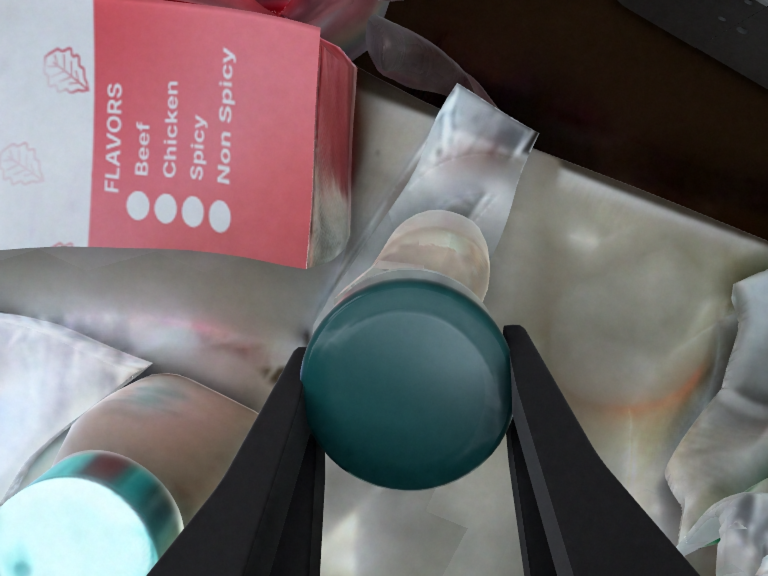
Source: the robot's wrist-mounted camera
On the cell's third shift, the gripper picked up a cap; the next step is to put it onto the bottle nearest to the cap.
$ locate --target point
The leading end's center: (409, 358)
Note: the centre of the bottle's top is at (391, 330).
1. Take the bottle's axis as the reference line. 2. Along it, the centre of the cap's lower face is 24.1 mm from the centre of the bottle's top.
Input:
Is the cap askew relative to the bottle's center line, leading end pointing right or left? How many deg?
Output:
1° left

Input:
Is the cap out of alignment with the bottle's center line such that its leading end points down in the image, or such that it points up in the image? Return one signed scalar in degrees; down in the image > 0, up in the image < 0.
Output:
0

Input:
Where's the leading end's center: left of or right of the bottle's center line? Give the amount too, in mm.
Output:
5.2 mm right

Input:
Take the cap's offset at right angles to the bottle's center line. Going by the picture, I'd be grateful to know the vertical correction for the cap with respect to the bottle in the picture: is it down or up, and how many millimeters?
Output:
Up, 0.6 mm

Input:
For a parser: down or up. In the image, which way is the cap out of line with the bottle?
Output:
down
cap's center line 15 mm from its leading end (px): (408, 379)
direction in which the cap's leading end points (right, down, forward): [0.06, -0.13, 0.99]
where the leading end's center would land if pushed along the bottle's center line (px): (413, 333)
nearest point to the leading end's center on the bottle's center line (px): (383, 354)
